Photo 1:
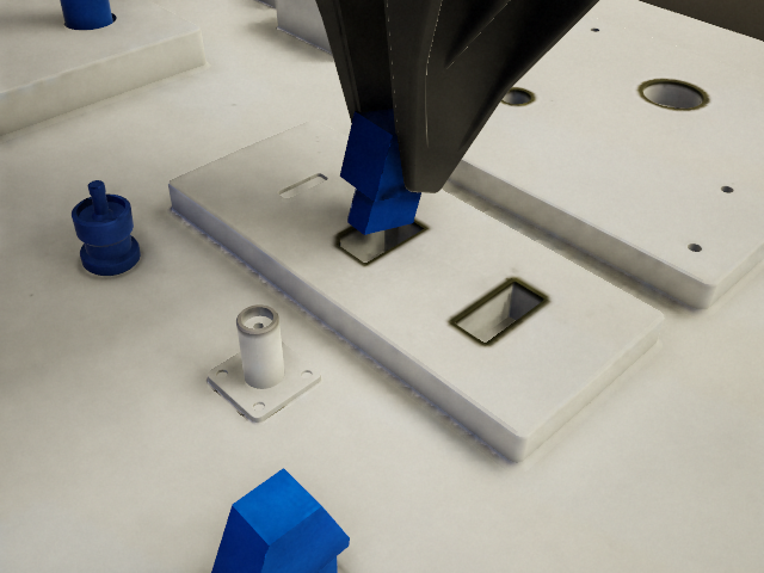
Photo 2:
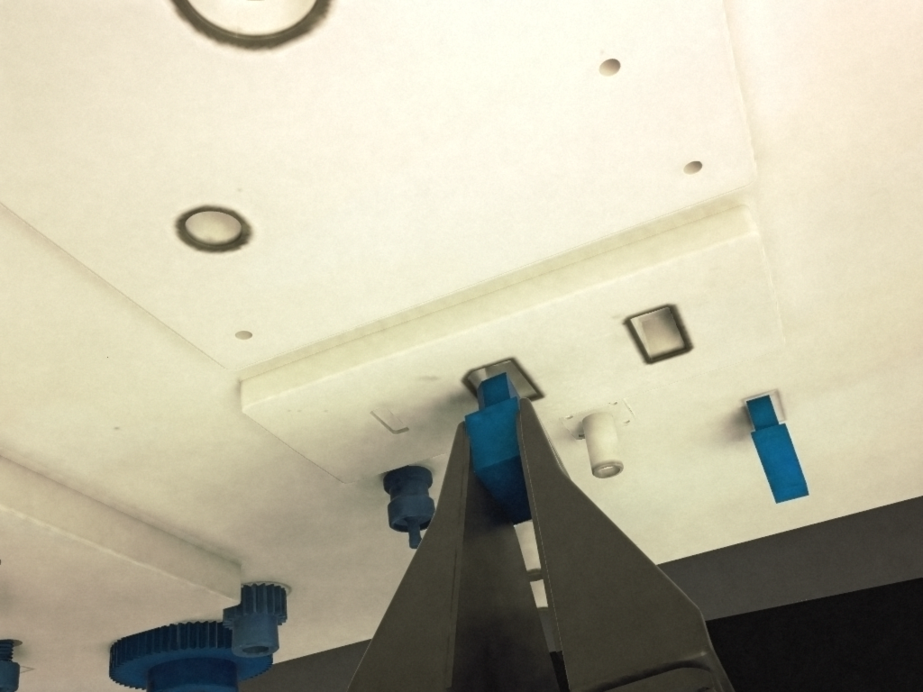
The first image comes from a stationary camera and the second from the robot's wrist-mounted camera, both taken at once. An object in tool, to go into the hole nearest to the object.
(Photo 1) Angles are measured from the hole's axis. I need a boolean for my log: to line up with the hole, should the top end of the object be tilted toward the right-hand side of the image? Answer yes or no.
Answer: no
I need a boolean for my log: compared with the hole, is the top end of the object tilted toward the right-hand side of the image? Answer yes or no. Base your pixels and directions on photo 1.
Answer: yes
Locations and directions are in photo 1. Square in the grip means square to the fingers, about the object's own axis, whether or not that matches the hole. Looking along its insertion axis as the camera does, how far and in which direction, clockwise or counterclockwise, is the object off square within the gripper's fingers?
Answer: It's 2° clockwise off square in the fingers.
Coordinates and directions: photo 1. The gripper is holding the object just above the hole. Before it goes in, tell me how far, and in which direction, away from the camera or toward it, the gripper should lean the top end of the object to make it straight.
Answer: 8 degrees, toward the camera
